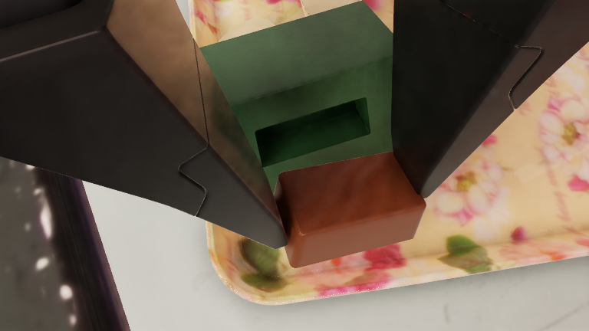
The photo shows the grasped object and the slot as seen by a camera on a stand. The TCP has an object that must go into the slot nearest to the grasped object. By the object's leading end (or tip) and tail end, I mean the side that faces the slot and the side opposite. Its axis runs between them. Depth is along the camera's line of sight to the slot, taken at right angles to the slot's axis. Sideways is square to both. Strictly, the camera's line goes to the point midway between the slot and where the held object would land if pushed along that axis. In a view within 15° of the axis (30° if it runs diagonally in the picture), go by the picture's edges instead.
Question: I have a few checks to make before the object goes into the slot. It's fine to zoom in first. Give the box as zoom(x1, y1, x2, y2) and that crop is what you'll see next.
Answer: zoom(190, 40, 410, 260)
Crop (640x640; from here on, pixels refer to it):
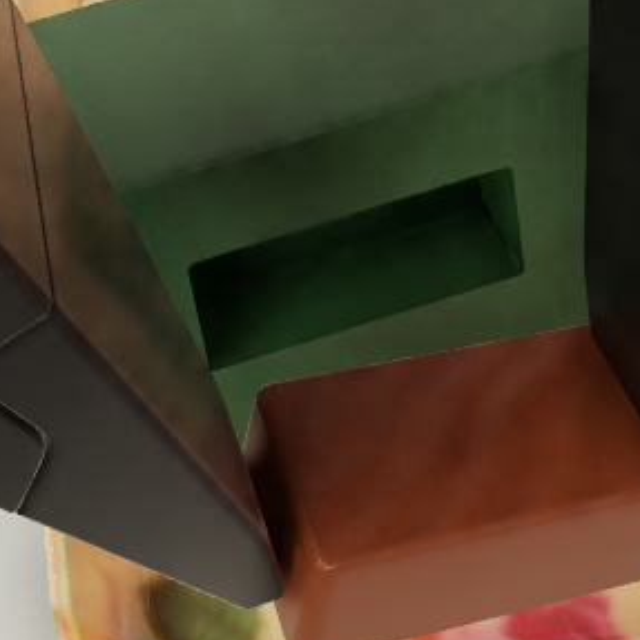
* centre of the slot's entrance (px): (360,271)
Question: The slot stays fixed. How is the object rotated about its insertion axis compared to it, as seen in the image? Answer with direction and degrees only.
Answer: clockwise 12 degrees
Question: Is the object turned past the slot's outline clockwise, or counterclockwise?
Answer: clockwise
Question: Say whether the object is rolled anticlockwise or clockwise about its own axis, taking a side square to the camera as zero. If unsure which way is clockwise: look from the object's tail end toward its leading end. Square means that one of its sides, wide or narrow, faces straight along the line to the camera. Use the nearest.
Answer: clockwise
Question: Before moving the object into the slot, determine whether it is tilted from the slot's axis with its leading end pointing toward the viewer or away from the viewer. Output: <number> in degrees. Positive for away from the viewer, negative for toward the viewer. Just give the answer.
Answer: -5
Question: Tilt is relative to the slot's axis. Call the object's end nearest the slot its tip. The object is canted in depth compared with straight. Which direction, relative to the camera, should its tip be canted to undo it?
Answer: Away from the camera
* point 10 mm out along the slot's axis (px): (389,336)
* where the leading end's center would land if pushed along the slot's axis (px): (359,269)
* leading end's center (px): (414,389)
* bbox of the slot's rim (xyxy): [191, 172, 523, 370]
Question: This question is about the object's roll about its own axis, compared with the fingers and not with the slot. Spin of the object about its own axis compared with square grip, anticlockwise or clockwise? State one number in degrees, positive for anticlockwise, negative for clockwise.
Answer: -13
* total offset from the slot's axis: 0.0003 m
